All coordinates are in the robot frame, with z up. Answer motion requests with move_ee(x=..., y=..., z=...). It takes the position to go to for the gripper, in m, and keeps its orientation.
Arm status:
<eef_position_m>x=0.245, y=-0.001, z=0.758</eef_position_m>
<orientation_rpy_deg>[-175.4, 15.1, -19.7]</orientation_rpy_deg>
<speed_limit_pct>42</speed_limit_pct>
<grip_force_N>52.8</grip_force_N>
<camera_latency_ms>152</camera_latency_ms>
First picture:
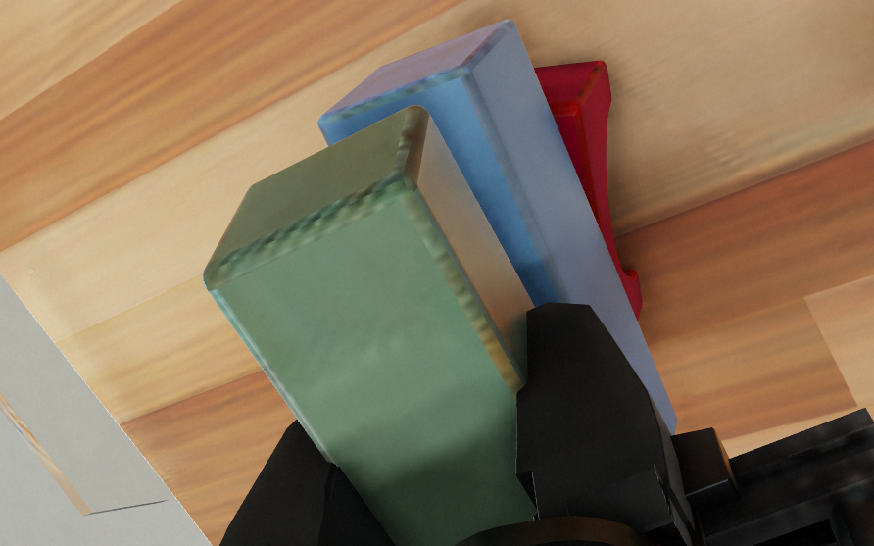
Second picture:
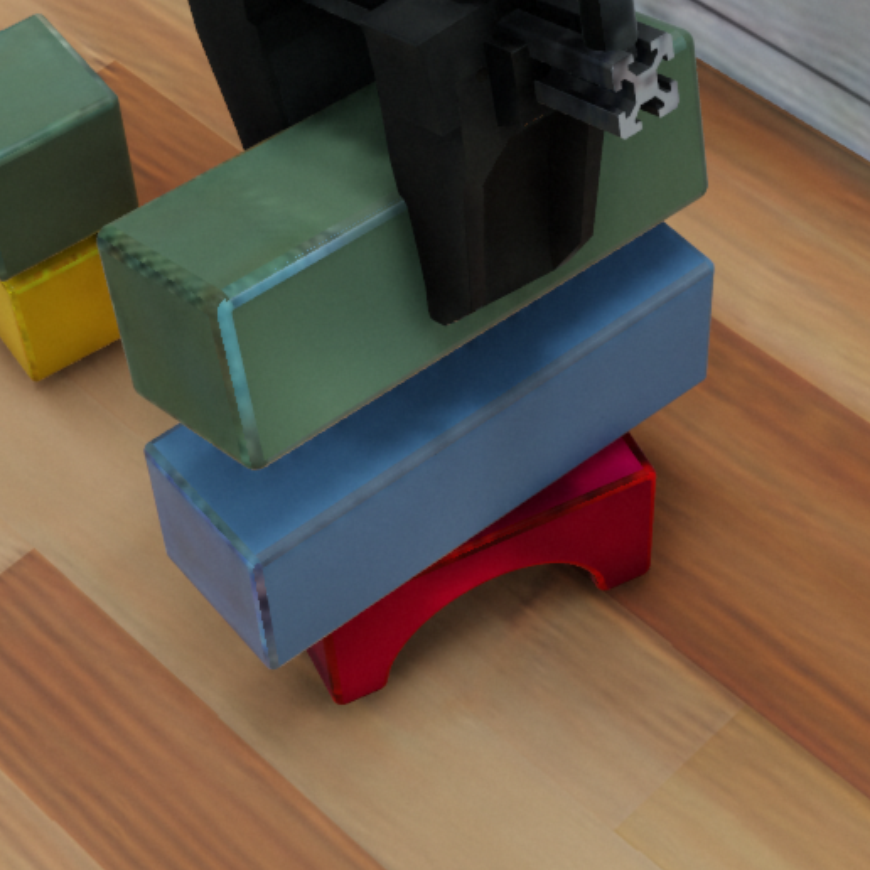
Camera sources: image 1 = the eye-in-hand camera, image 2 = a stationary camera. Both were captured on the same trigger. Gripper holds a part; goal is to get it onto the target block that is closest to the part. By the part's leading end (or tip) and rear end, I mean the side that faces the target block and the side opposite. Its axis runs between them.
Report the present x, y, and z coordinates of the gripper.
x=0.245, y=-0.001, z=0.758
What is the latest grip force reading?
52.8 N
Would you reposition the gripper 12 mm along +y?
move_ee(x=0.245, y=0.011, z=0.758)
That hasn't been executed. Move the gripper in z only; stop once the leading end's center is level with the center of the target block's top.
move_ee(x=0.245, y=-0.001, z=0.745)
